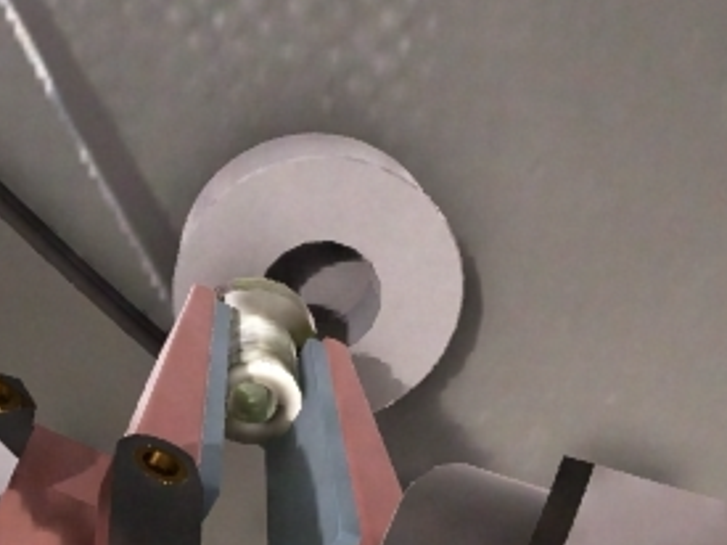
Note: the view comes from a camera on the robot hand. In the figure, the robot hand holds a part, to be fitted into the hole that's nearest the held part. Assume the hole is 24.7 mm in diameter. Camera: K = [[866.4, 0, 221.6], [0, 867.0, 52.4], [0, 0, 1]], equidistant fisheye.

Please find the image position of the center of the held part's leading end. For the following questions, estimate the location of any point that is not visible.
(251, 334)
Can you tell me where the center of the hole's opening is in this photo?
(320, 299)
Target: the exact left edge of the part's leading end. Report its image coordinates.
(189, 341)
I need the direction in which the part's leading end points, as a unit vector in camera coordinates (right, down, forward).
[0.03, -0.10, 0.99]
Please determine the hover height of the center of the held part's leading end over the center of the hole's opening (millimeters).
8.9 mm
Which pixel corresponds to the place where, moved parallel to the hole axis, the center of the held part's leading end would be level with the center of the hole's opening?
(251, 316)
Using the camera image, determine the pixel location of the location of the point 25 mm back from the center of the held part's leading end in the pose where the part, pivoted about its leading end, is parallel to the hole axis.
(253, 395)
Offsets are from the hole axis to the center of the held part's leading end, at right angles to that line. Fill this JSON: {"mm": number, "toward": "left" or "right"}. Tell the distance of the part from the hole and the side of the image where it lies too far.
{"mm": 14.1, "toward": "left"}
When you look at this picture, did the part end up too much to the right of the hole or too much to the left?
left
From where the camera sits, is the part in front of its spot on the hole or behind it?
behind
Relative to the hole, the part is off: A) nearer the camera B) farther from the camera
B
